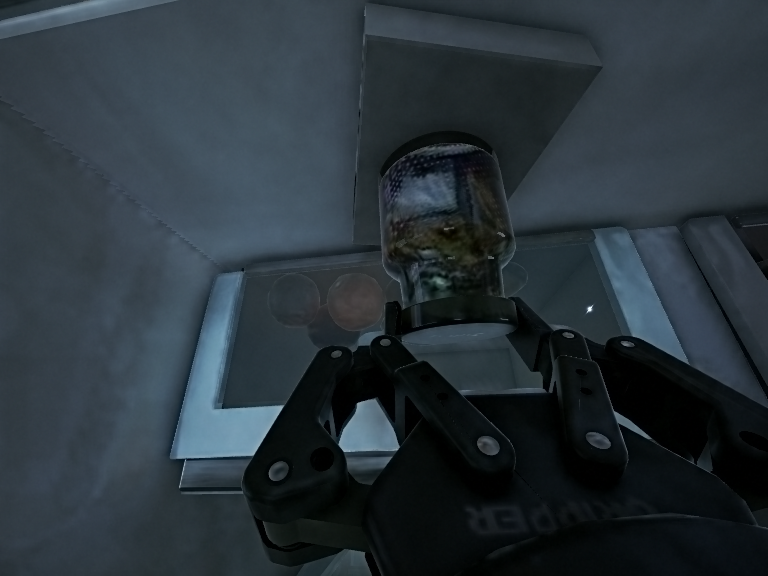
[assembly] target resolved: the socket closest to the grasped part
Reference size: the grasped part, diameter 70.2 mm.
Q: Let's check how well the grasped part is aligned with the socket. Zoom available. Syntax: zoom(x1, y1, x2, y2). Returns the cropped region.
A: zoom(200, 20, 620, 440)
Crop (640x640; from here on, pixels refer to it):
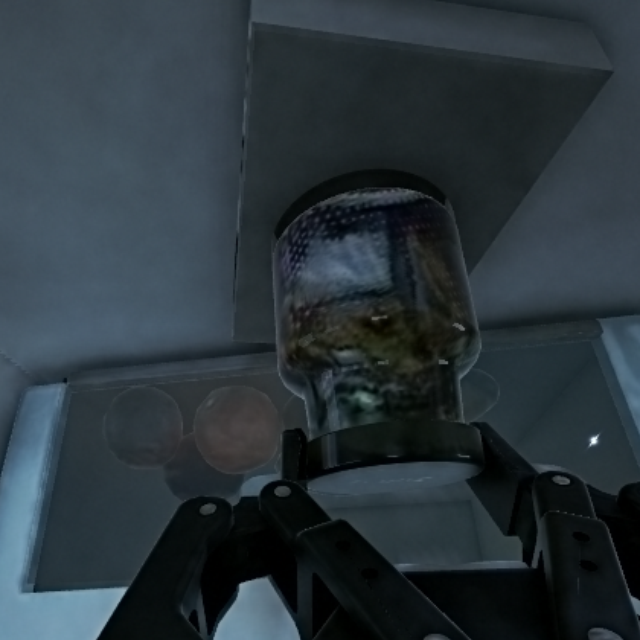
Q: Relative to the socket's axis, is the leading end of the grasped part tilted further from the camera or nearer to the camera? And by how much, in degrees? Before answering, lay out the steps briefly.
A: Leading end at x=361, y=250
50 mm back along its center line: x=376, y=367
If it were straight, that would be at x=375, y=360
The difference has a component of 8.6 px further from the camera
At about 1.43 px/mm, that's 8.6 / 1.43 = 6.0 mm
Its rear end leans asin(6.0 / 50) = 7° that way, so its leading end points nearer to the camera
=> 7 deg nearer
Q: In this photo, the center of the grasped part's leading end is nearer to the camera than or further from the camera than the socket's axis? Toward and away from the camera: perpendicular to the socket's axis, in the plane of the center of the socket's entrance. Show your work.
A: Leading end at x=361, y=250, socket at x=360, y=248
Gap along the axis ≈ 5.8 mm
Pushed straight in, it lands at x=360, y=239
Its miss has a component of 9.5 px nearer to the camera
Scale that way ≈ 1.81 px/mm
Offset = 9.5 / 1.81 = 5.2 mm
=> nearer
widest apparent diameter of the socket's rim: 187 px
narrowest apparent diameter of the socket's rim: 132 px
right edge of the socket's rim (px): x=455, y=230
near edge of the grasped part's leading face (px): x=353, y=187
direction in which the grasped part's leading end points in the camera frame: [-0.05, -0.95, 0.32]
